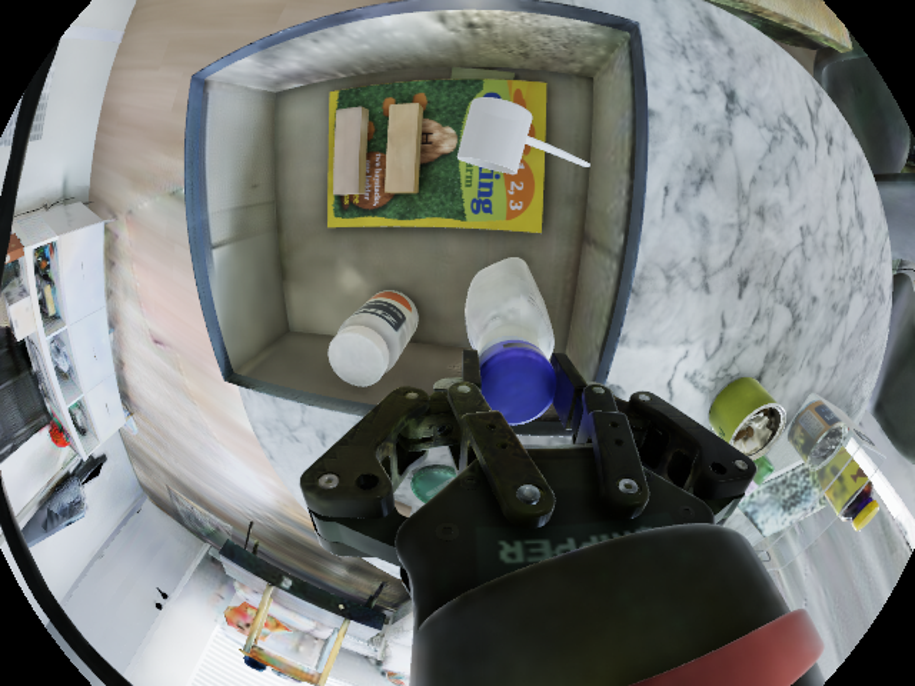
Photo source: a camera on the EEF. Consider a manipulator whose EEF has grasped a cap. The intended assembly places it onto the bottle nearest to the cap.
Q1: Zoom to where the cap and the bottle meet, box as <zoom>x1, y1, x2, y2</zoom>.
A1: <zoom>440, 290, 600, 450</zoom>
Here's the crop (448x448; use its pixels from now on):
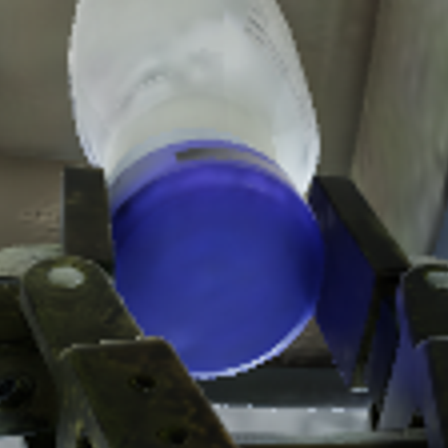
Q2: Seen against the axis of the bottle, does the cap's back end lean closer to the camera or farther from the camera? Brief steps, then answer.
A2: Leading end at (198, 240)
10 mm back along its center line: (206, 264)
If it were straight, that would be at (198, 270)
The difference has a component of 5.5 px closer to the camera
At about 4.93 px/mm, that's 5.5 / 4.93 = 1.1 mm
Its back end leans asin(1.1 / 10) = 6° that way, so its leading end points farther from the camera
So: closer
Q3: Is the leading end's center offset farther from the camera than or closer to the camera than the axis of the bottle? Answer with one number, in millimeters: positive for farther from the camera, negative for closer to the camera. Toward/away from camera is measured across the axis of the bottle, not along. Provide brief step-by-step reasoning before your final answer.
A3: Leading end at (198, 240), bottle at (193, 210)
Gap along the axis ≈ 16.3 mm
Pushed straight on, it lands at (198, 197)
Its miss has a component of 13.2 px closer to the camera
Scale that way ≈ 4.48 px/mm
Offset = 13.2 / 4.48 = 2.9 mm
So: -2.9
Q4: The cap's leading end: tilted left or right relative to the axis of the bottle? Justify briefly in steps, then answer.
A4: Leading end at (198, 240)
10 mm back along its center line: (206, 264)
If it were straight, that would be at (198, 270)
The difference has a component of 8.0 px right
At about 5.82 px/mm, that's 8.0 / 5.82 = 1.4 mm
Its back end leans asin(1.4 / 10) = 8° that way, so its leading end points left
So: left
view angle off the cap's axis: 26°
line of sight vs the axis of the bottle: 29°
